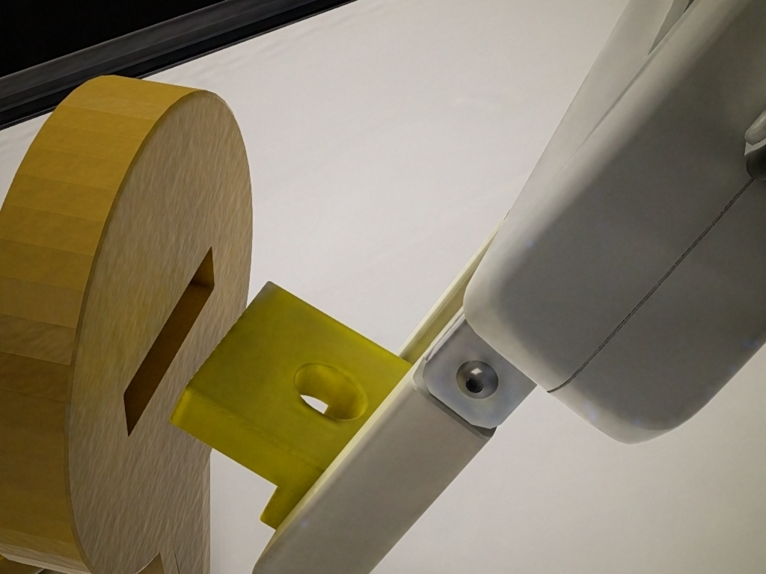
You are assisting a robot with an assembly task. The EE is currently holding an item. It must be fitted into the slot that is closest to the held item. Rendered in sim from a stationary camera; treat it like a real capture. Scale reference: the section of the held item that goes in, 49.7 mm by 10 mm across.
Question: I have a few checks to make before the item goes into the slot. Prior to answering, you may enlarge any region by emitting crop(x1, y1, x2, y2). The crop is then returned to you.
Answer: crop(30, 190, 410, 570)
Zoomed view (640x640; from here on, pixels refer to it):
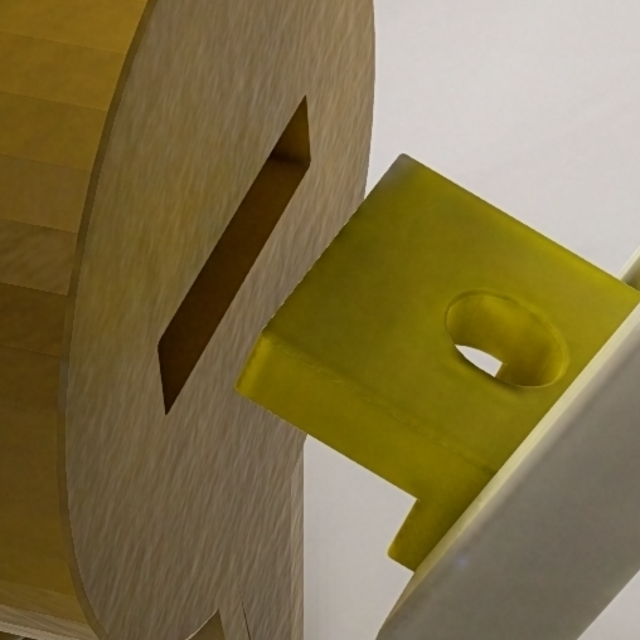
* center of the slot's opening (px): (238, 248)
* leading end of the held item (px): (320, 264)
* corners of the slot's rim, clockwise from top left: (306, 92), (311, 163), (165, 417), (157, 344)
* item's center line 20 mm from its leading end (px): (454, 343)
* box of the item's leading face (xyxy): [230, 150, 402, 390]
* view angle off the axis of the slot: 71.5°
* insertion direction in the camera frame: [-0.96, -0.18, 0.21]
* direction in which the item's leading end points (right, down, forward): [-0.86, -0.51, 0.03]
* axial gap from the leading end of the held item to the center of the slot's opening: 11.1 mm
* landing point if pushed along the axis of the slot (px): (239, 248)

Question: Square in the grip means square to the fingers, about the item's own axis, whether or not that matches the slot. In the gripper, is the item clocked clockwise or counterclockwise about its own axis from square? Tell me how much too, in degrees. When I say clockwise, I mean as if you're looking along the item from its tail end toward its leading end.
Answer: counterclockwise, 1.0°

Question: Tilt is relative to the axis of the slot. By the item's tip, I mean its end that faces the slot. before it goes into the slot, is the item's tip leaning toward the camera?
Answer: yes

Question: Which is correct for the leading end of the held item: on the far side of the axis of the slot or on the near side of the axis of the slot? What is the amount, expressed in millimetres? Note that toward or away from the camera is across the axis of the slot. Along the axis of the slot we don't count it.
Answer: far side, 0.2 mm

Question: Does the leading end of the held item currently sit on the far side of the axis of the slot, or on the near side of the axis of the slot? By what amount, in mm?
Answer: far side, 0.2 mm

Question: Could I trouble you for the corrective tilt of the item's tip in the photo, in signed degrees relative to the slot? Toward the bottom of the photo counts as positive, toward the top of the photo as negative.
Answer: +19.4°

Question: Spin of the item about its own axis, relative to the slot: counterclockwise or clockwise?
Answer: clockwise
